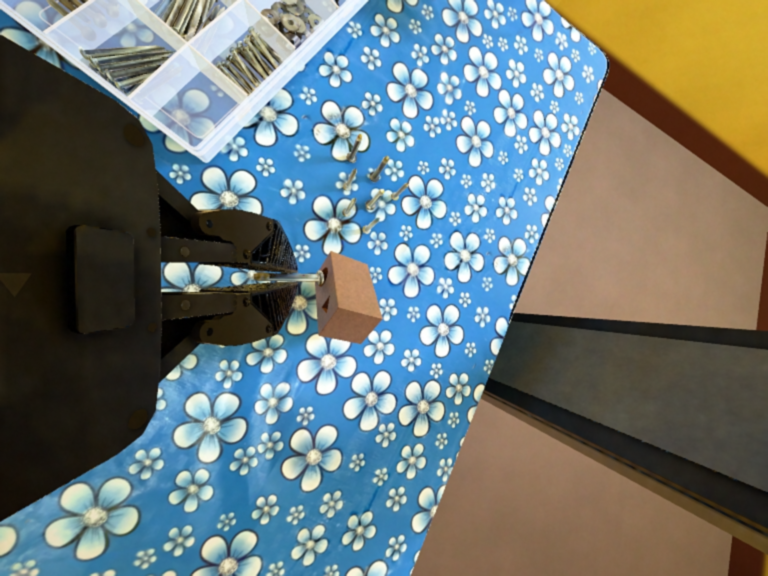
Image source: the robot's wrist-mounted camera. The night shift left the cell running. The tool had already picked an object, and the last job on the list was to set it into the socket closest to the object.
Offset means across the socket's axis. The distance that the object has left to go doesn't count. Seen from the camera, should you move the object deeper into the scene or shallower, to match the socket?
Deeper

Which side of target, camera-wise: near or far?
Near.

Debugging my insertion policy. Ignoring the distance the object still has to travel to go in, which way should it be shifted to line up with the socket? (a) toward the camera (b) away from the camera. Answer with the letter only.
b

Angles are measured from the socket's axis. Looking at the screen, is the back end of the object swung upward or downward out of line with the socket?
downward
